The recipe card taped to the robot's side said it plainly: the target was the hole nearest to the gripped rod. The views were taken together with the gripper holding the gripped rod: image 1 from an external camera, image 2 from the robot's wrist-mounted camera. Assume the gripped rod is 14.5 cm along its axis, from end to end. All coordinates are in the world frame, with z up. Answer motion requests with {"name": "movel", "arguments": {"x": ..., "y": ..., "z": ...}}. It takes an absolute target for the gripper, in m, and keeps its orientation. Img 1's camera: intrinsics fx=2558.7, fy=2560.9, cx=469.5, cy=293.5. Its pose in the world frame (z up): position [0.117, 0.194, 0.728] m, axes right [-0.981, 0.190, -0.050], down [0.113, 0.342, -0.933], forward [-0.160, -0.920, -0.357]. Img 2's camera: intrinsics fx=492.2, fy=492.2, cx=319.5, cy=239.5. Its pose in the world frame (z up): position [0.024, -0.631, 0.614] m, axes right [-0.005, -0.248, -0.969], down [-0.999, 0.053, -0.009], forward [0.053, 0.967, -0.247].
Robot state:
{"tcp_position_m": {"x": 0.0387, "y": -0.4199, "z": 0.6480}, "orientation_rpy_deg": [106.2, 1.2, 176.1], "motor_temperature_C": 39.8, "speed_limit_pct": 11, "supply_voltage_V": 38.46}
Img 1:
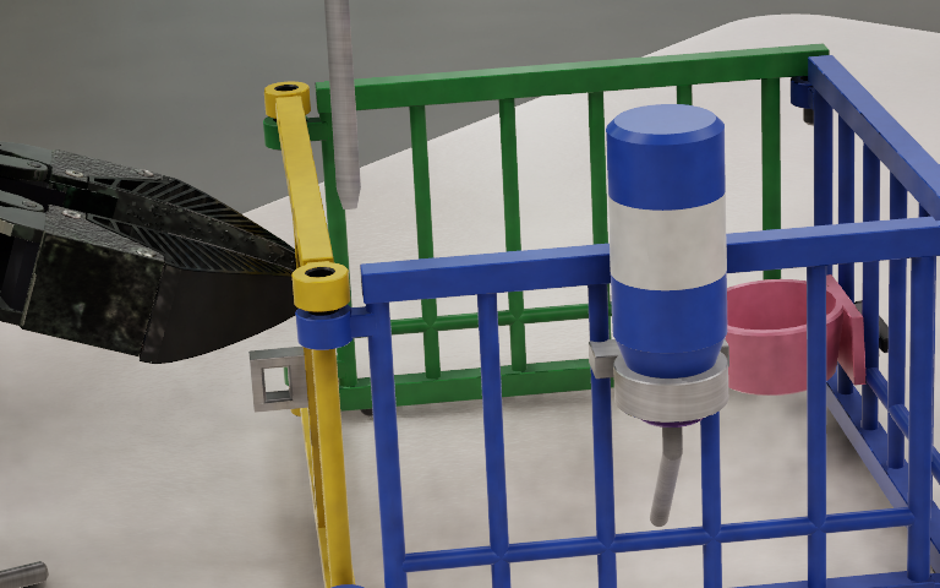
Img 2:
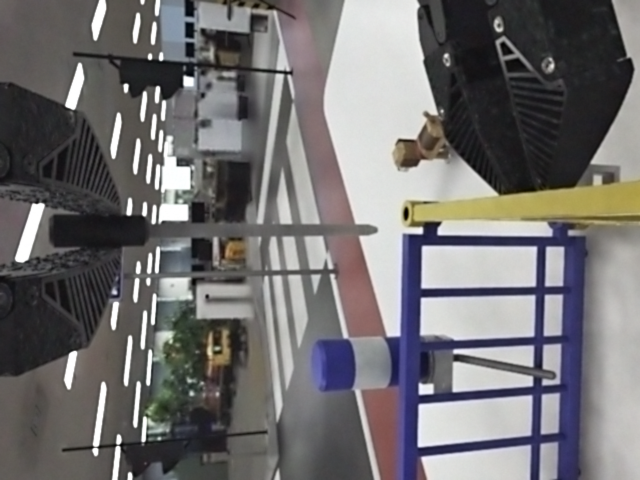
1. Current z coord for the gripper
0.6480
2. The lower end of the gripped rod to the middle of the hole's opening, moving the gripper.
{"name": "movel", "arguments": {"x": 0.0472, "y": -0.4207, "z": 0.6321}}
